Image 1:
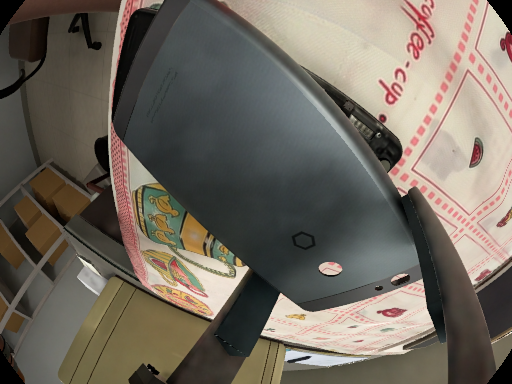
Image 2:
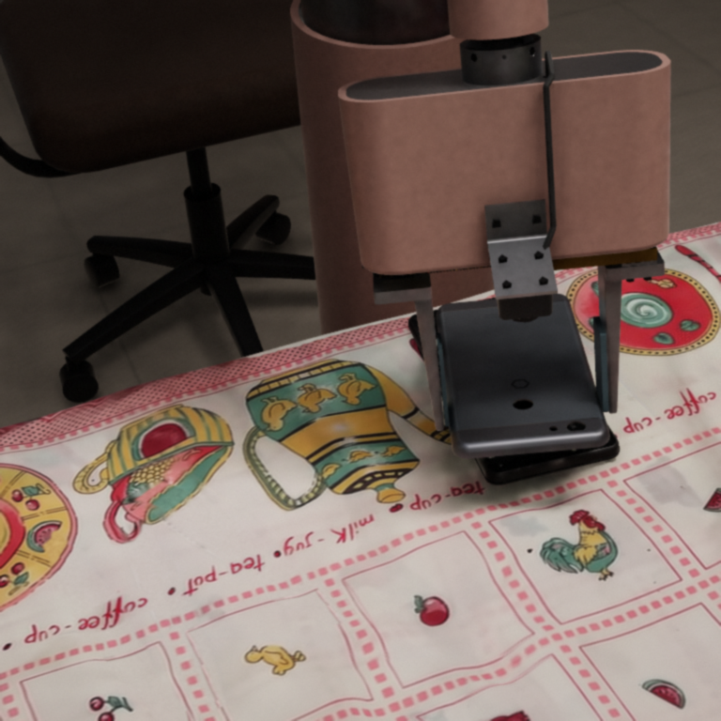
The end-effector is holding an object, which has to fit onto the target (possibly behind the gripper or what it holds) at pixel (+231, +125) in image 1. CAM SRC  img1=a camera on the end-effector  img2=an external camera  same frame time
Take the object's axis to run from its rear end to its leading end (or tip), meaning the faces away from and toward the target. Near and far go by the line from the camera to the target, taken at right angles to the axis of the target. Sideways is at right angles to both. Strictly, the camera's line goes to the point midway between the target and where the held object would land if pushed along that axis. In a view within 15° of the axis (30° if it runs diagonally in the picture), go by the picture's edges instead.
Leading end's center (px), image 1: [267, 189]
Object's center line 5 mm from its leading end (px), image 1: [263, 196]
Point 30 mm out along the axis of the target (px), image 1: [201, 155]
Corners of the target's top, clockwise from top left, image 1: [131, 6], [409, 152], [317, 240], [109, 125]
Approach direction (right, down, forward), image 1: [0.22, -0.59, 0.78]
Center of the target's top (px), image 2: [506, 375]
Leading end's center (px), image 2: [515, 373]
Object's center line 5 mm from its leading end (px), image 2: [515, 364]
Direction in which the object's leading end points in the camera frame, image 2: [0.10, 0.86, 0.50]
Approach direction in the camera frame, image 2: [0.06, 0.79, 0.62]
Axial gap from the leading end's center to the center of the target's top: 22.6 mm
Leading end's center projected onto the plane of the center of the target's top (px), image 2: [515, 405]
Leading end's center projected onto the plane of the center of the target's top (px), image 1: [276, 161]
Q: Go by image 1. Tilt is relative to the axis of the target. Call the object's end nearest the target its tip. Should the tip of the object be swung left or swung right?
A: It should be swung left.
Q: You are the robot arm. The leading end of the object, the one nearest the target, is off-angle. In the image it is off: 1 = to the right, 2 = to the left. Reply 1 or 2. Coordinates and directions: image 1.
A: 1
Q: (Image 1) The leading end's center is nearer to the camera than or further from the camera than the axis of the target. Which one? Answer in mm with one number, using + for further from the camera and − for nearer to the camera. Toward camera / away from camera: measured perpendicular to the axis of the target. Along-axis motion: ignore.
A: 4.5
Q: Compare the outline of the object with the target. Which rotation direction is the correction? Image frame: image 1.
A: Counterclockwise
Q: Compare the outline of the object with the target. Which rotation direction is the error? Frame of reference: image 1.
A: Clockwise
